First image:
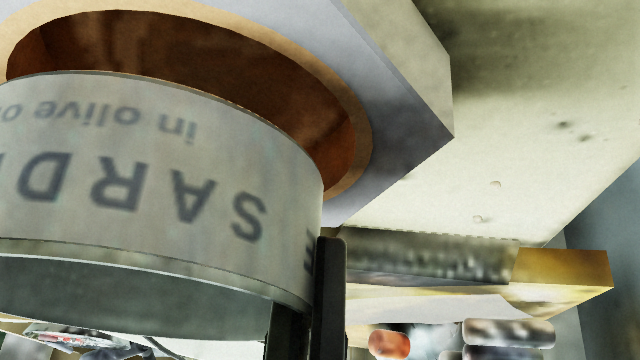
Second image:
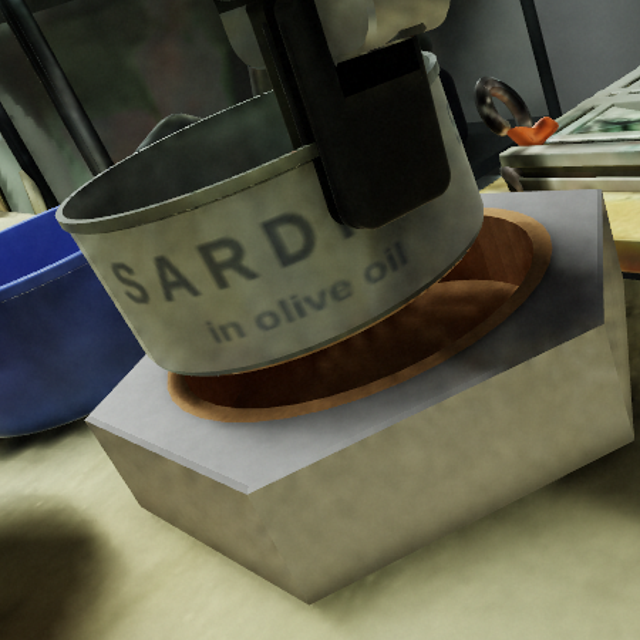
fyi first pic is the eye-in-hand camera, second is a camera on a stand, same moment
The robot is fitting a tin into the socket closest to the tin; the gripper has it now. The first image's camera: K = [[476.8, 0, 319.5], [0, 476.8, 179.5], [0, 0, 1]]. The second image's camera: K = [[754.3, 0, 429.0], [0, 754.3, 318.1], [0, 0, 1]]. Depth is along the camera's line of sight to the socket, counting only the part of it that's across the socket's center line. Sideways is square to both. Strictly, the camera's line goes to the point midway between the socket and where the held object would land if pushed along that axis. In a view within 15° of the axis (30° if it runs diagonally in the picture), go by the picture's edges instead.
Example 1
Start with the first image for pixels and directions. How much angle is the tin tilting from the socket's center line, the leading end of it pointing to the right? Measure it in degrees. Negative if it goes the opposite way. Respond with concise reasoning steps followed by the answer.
Leading end at (163, 171)
30 mm back along its center line: (135, 289)
If it were straight, that would be at (132, 288)
The difference has a component of 2.8 px to the right
At about 4.7 px/mm, that's 2.8 / 4.7 = 0.6 mm
Its back end leans asin(0.6 / 30) = 1° that way, so its leading end points to the left
Answer: -1
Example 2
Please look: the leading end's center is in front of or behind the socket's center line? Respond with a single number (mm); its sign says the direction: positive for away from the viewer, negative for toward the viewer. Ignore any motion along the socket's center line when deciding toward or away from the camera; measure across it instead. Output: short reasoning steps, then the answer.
The first image: leading end at (163, 171), socket at (192, 139)
The second image: leading end at (317, 270), socket at (356, 295)
Let g be the gap along the axis, d the offset away from the first image's camera, and s the offset to the right in the first image
s ≈ -4.7 mm
In the first image it looks 9.6 mm out along the axis: 0.86 g + 0.5 d + 0.01 s = 9.6
In the second image it looks -6.1 mm across the axis (right is positive): -0.99 d + 0.11 s = -6.1
Solving: g = 7.9 mm, d = 5.6 mm
Answer: 5.6
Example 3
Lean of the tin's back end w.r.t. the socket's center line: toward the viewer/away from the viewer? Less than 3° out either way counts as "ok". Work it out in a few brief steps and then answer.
If it were straight, the tin would be seen about 64° from end-on
It's seen about 66° from end-on
Its back end leans 66 - 64 = 2° away from the viewer, so its leading end points toward the viewer
Answer: ok
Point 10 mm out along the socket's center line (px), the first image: (183, 173)
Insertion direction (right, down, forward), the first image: [0.08, -0.88, 0.47]
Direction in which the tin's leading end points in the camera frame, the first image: [0.07, -0.90, 0.44]
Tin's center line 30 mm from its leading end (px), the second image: (260, 148)
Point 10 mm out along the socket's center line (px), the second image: (340, 257)
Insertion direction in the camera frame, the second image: [0.32, 0.85, 0.43]
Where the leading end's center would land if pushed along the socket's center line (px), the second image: (329, 300)
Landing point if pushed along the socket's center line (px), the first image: (170, 145)
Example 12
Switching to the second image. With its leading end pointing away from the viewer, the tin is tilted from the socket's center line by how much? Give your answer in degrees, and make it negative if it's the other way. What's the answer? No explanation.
1
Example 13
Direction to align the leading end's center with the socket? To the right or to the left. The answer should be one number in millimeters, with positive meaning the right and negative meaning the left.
6.1
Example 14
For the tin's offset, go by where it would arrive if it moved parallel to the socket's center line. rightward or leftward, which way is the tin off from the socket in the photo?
leftward
